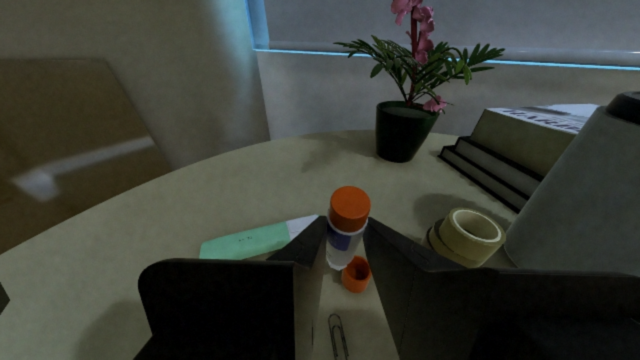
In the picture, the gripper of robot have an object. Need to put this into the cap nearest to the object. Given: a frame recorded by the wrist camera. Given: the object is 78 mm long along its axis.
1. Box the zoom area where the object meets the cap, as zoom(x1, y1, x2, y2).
zoom(270, 150, 400, 280)
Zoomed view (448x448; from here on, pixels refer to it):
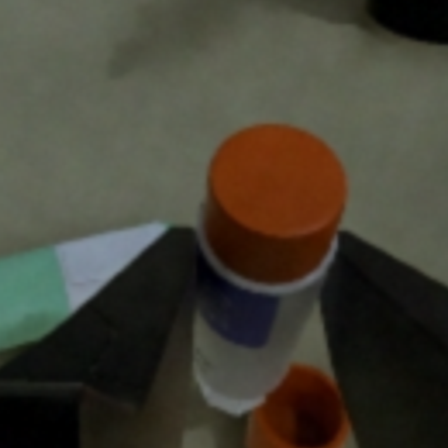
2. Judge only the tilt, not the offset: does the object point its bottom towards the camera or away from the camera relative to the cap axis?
Away
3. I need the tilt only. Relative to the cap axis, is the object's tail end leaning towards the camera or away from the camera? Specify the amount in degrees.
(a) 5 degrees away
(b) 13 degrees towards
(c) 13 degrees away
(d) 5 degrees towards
b
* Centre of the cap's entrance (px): [301, 407]
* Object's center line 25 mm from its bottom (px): [243, 331]
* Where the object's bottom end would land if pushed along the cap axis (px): [231, 389]
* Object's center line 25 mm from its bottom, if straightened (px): [243, 304]
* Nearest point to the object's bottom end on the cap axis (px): [305, 392]
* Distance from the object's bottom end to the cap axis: 1.6 cm
